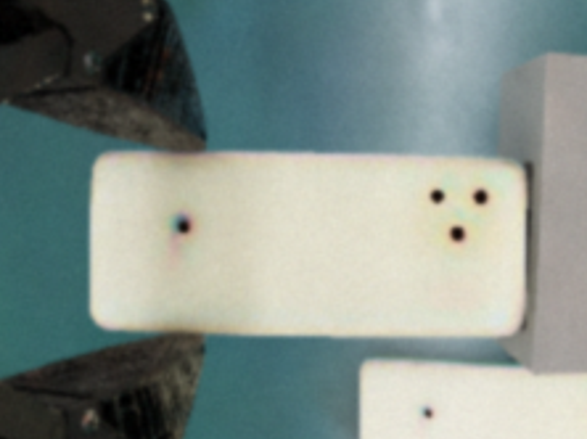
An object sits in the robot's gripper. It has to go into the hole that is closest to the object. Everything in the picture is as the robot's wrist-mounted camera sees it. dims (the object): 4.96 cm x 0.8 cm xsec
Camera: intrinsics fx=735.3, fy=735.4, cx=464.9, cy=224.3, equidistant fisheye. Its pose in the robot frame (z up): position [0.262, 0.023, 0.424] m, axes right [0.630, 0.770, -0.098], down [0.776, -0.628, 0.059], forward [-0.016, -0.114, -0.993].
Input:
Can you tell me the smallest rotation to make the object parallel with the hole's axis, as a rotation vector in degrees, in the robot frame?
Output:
[-3, 2, -1]
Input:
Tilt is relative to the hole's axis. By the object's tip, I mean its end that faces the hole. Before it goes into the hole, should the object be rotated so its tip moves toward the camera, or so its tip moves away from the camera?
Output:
It should be rotated so its tip moves away from the camera.
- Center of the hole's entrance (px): [525, 248]
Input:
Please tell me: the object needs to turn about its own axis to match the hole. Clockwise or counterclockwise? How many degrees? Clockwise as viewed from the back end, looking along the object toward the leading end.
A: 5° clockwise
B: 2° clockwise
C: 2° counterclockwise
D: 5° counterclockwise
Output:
A
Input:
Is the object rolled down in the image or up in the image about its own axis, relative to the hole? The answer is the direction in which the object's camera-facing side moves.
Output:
Up
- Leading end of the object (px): [524, 247]
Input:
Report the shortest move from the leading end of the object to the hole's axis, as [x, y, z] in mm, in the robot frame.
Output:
[-0.9, -2.3, -7.0]
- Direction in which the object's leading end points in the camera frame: [0.99, 0.02, 0.16]
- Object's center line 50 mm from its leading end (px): [345, 245]
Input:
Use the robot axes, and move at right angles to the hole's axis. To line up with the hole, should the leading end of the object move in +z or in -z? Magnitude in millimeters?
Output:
Can't tell exactly from this view: somewhere between 12.0 mm -z and 0.0 mm. I'd look again from closer, or from another side.
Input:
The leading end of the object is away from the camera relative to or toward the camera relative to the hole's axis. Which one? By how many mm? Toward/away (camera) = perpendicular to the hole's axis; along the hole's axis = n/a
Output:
Unclear from this view: probably between 10.0 mm toward and 1.0 mm away. I'd look again from closer, or from another side.
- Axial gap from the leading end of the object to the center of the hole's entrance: 2.7 mm
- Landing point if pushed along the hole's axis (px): [533, 247]
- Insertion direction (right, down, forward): [0.97, 0.02, 0.22]
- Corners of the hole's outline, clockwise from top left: [524, 162], [533, 161], [525, 335], [516, 329]
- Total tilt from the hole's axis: 4°
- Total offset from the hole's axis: 7.4 mm
